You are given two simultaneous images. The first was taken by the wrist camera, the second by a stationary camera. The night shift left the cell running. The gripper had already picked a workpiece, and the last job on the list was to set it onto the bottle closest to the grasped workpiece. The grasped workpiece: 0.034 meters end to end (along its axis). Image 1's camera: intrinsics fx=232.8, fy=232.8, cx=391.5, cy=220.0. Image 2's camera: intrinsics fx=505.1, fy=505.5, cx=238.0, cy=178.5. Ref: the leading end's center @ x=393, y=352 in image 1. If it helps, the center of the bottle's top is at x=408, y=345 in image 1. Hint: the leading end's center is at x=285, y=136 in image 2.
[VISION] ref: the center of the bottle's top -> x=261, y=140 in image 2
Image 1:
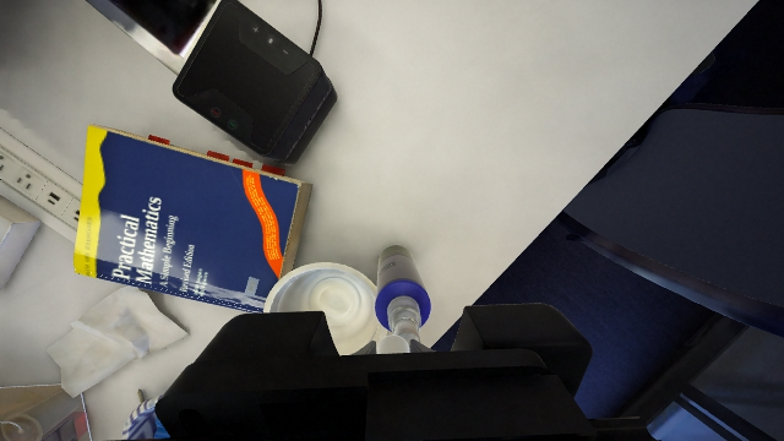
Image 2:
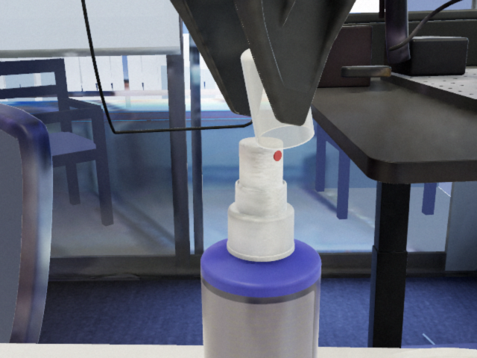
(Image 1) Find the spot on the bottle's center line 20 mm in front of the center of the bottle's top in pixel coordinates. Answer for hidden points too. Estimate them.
x=411, y=367
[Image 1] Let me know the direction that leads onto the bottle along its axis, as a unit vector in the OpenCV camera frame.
[-0.03, -0.13, 0.99]
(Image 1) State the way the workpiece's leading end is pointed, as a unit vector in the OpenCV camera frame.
[-0.01, 0.12, 0.99]
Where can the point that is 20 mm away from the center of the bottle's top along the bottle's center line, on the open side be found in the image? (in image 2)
x=260, y=89
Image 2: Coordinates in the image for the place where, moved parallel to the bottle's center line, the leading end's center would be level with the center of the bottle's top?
x=284, y=143
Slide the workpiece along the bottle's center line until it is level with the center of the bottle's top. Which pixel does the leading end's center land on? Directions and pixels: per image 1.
x=393, y=349
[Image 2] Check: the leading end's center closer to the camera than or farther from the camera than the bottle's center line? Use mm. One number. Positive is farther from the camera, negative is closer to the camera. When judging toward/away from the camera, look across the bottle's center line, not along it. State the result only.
-6
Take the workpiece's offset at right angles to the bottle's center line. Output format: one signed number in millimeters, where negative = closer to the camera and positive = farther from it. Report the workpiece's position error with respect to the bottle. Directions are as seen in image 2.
-6
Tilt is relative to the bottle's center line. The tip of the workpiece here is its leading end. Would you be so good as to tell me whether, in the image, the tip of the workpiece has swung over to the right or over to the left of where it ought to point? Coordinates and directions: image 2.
It has swung 10° over to the right.
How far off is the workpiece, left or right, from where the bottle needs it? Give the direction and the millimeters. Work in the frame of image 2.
9 mm right
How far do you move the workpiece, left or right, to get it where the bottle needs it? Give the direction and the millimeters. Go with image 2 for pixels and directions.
9 mm left
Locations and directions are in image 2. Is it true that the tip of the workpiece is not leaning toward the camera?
Yes
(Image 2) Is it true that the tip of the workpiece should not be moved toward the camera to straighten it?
No
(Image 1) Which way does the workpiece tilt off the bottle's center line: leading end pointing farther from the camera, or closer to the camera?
Farther
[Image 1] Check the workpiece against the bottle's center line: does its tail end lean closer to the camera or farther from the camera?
Closer
